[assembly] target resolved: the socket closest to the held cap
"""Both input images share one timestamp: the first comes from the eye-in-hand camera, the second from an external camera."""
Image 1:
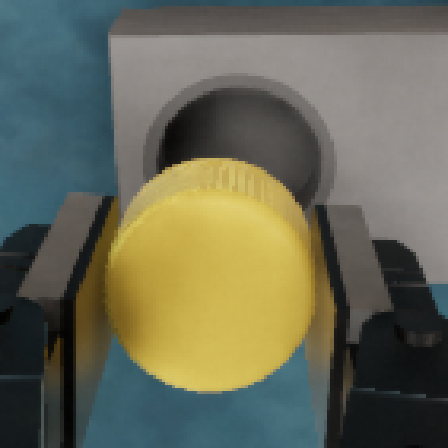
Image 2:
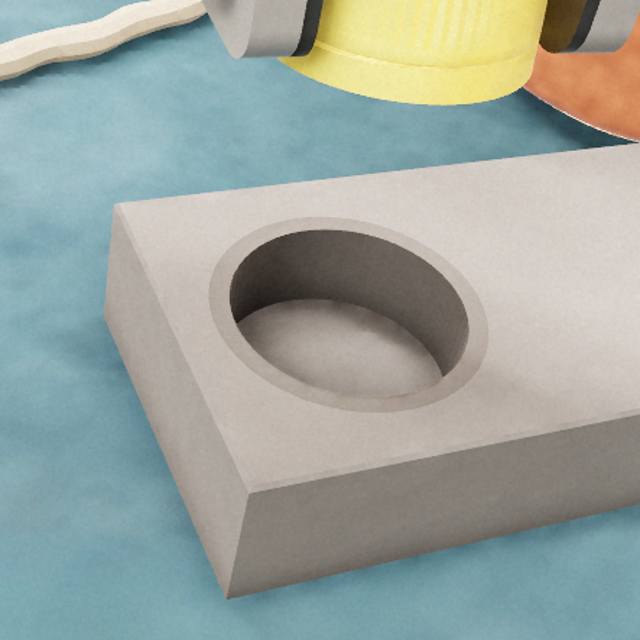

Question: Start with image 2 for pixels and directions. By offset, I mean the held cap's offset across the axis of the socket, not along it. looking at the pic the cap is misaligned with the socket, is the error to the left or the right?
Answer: to the left
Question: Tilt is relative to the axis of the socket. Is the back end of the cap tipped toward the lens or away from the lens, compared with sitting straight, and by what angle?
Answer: Away from the lens, 9°
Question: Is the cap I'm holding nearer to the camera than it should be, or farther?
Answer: It's nearer than it should be.
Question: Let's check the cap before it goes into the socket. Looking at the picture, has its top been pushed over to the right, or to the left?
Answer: Left
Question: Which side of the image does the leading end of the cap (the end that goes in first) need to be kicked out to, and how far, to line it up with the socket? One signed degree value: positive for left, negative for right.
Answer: 4°
